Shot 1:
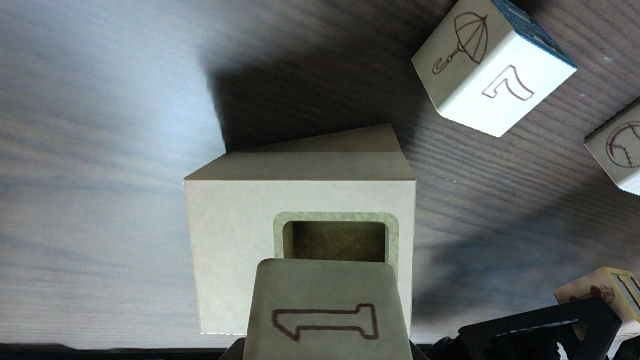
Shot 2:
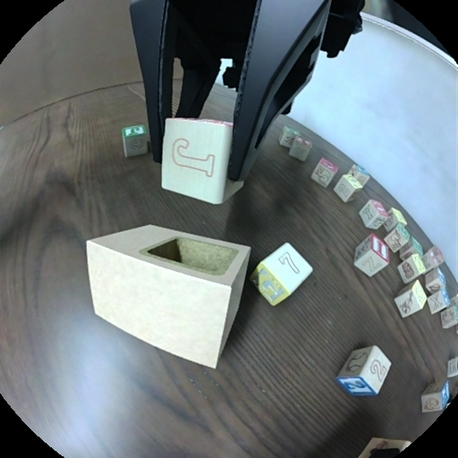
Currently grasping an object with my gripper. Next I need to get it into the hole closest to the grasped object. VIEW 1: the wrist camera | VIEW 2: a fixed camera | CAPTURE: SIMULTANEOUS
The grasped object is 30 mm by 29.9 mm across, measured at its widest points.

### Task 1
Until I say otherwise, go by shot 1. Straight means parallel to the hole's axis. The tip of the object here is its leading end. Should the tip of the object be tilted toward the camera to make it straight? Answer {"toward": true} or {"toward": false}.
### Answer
{"toward": false}

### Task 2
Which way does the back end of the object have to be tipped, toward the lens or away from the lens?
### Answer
Toward the lens

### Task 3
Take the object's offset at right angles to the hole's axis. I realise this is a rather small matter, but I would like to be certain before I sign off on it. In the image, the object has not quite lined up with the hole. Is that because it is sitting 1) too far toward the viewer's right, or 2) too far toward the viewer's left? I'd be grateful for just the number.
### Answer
2

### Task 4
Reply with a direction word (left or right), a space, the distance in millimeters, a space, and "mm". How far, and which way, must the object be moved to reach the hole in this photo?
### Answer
right 2.3 mm

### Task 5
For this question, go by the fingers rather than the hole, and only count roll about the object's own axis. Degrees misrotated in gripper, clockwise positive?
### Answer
+4.6°

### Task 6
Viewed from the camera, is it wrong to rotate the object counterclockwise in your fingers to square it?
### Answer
No

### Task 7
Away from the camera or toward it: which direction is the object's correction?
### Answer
Away from the camera.

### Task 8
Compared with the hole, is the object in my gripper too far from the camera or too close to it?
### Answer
It's too close to the camera.

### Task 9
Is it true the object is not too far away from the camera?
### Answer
Yes

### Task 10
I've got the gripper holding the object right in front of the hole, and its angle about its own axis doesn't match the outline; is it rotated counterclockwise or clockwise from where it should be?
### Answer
It's rotated 6.0° clockwise from where it should be.

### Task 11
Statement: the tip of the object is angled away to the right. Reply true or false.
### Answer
false

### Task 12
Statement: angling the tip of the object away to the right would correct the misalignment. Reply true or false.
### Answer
true

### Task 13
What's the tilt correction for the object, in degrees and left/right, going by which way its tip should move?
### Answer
7.9° right
